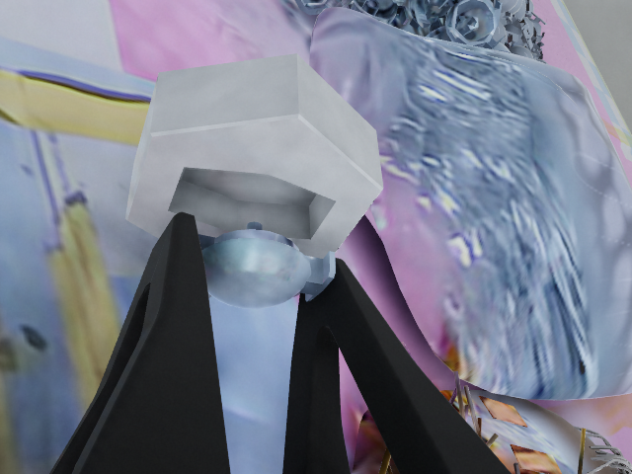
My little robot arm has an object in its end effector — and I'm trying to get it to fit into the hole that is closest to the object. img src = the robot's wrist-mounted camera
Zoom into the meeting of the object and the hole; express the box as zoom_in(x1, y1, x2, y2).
zoom_in(110, 70, 410, 370)
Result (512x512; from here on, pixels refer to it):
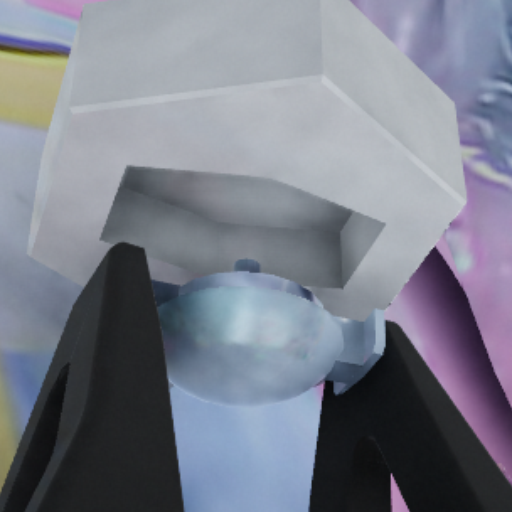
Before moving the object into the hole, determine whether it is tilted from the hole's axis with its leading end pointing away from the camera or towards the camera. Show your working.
Leading end at x=246, y=266
10 mm back along its center line: x=244, y=333
If it were straight, that would be at x=245, y=331
The difference has a component of 2.0 px away from the camera
At about 4.42 px/mm, that's 2.0 / 4.42 = 0.5 mm
Its rear end leans asin(0.5 / 10) = 3° that way, so its leading end points towards the camera
Final answer: Towards
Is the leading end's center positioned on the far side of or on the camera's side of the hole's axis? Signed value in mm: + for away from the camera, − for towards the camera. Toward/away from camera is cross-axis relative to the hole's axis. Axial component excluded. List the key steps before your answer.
Leading end at x=246, y=266, hole at x=242, y=231
Gap along the axis ≈ 4.4 mm
Pushed straight in, it lands at x=247, y=239
Its miss has a component of 7.4 px away from the camera
Scale that way ≈ 4.72 px/mm
Offset = 7.4 / 4.72 = 1.6 mm
Final answer: 1.6
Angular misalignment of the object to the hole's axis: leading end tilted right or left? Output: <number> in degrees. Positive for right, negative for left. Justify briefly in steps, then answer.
Leading end at x=246, y=266
10 mm back along its center line: x=244, y=333
If it were straight, that would be at x=245, y=331
The difference has a component of 1.7 px left
At about 8.11 px/mm, that's 1.7 / 8.11 = 0.2 mm
Its rear end leans asin(0.2 / 10) = 1° that way, so its leading end points right
Final answer: 1
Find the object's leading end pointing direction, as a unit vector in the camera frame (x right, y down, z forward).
[-0.01, -0.84, 0.54]
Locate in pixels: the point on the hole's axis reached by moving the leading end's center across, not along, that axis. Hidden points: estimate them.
x=242, y=258
